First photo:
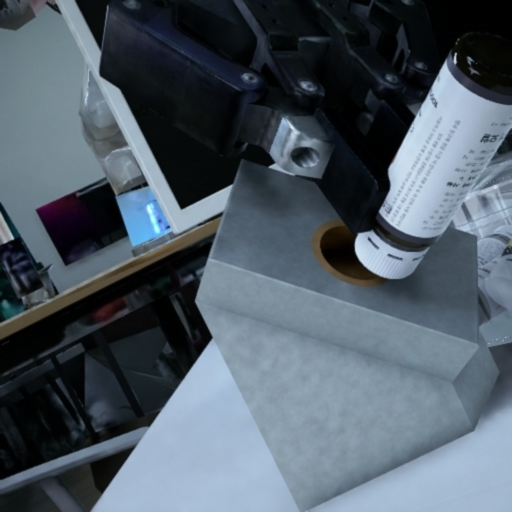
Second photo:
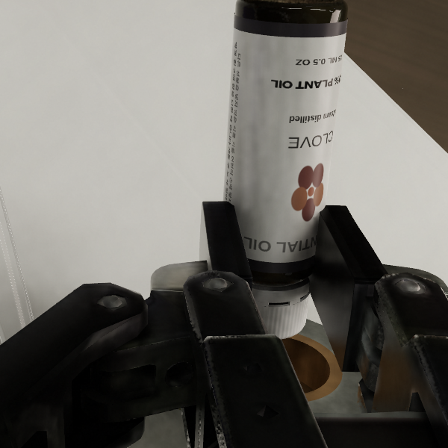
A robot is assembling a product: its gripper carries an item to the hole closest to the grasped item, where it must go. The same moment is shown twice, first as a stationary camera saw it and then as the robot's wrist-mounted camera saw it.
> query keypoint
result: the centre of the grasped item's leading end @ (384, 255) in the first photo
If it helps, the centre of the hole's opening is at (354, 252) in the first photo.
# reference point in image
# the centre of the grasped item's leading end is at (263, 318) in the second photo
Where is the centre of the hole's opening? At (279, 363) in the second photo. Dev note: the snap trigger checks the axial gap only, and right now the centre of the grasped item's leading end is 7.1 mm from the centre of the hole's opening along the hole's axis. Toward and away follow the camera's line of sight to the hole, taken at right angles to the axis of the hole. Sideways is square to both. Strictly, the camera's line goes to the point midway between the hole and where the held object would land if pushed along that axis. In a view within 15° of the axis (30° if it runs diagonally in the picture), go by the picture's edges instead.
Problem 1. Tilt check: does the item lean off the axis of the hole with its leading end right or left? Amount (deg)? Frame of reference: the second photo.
right, 1°
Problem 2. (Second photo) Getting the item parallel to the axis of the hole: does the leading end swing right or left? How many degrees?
left, 1°
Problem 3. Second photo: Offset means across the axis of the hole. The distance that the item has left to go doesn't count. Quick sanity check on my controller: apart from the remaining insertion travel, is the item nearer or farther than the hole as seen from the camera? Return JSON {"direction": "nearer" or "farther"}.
{"direction": "farther"}
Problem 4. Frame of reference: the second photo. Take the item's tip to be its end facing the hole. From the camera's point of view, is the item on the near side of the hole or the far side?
The far side.
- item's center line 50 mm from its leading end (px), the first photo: (451, 138)
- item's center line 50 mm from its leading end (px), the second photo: (279, 127)
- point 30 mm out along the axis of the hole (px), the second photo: (293, 254)
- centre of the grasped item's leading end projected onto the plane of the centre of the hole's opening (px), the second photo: (260, 342)
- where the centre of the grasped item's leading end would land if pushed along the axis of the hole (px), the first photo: (376, 269)
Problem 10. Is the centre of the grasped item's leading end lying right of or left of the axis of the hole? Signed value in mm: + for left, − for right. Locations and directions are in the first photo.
-9.2
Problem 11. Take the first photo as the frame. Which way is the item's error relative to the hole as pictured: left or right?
Right
